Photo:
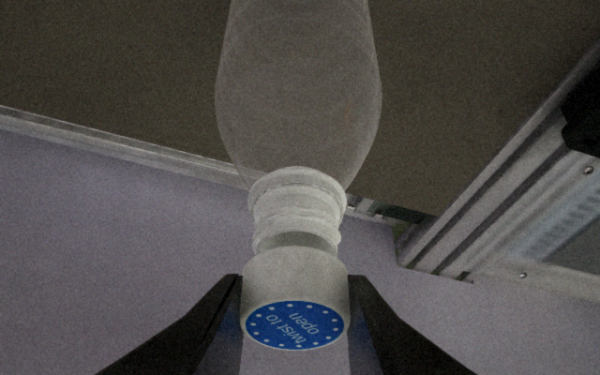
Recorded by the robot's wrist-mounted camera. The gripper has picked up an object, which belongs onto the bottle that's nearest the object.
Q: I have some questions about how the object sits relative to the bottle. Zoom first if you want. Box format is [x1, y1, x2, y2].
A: [200, 190, 360, 350]
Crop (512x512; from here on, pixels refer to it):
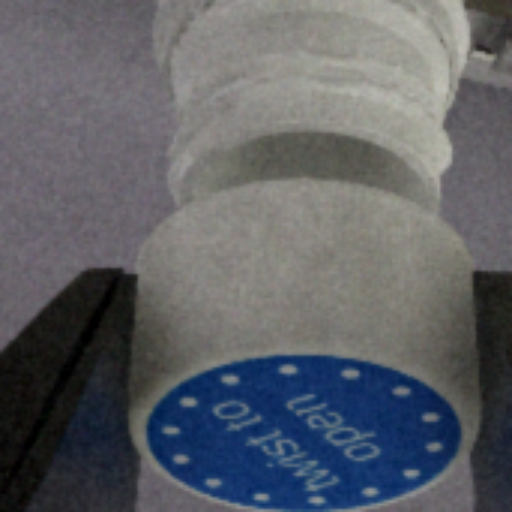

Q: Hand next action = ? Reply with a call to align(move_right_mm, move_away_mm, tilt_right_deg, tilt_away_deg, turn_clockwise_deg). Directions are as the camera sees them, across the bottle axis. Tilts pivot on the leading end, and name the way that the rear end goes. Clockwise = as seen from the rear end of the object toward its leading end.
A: align(0.2, 2.0, 0, 1, 0)

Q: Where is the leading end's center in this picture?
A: (305, 280)

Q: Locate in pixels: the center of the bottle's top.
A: (309, 205)

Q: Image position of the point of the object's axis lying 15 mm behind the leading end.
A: (303, 433)

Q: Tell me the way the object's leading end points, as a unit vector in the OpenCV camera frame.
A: [0.00, -0.73, 0.69]

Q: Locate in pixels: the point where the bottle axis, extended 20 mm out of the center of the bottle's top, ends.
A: (305, 397)

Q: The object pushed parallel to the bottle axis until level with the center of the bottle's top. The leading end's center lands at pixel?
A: (306, 192)

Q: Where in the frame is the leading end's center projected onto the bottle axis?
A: (307, 292)

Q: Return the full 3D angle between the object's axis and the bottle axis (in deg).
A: 1.2°
